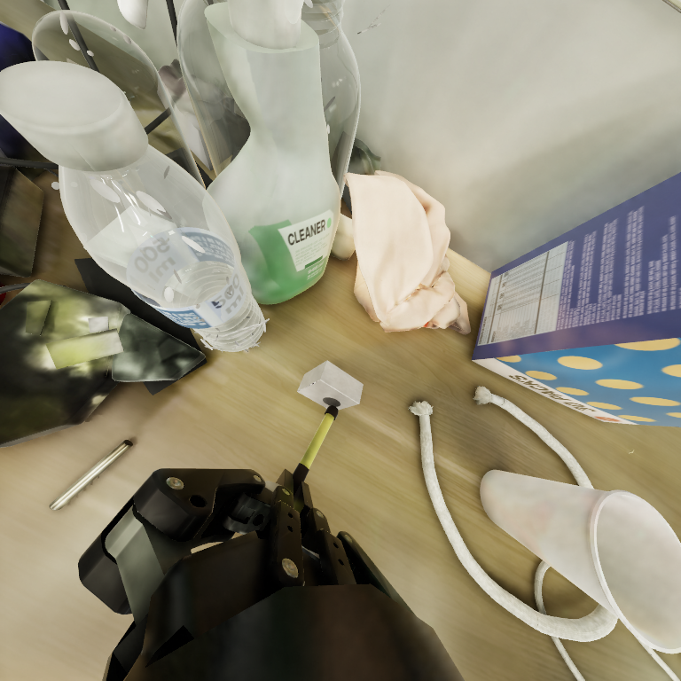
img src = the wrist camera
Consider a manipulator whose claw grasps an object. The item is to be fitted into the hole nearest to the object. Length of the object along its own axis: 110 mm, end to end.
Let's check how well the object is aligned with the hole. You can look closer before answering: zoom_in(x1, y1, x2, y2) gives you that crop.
zoom_in(280, 370, 380, 470)
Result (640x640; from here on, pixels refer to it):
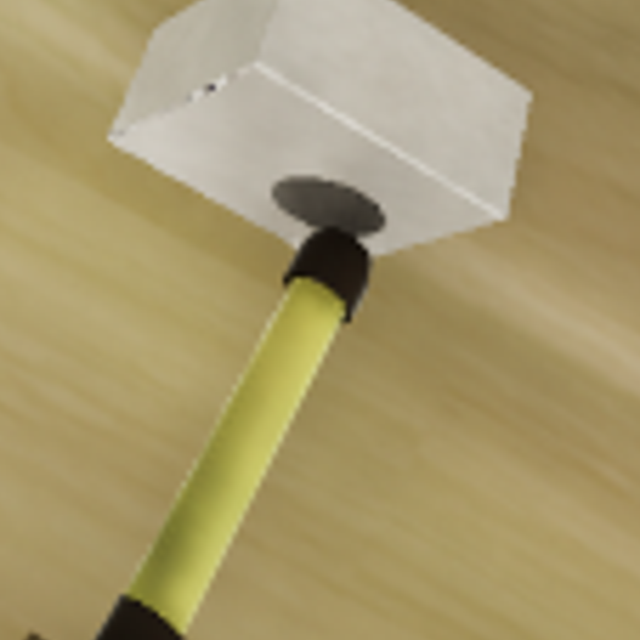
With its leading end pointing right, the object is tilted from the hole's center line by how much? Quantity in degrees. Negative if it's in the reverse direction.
15.0
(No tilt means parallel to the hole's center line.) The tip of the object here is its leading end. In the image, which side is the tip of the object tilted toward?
Right
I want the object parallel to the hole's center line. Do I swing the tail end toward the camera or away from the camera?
Away
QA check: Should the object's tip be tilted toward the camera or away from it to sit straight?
The tip should be tilted 4.1° toward the camera.
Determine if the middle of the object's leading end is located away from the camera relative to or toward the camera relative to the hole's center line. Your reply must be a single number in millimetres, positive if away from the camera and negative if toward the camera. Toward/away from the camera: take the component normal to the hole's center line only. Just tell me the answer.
4.8
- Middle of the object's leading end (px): (344, 248)
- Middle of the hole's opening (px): (328, 206)
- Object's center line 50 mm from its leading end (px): (144, 569)
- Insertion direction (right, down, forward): [0.25, -0.73, 0.64]
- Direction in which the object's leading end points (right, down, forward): [0.48, -0.58, 0.66]
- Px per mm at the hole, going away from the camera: 2.8
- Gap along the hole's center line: 3.4 mm
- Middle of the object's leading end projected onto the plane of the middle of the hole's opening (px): (350, 227)
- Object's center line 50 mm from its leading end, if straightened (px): (237, 622)
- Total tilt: 15.5 degrees
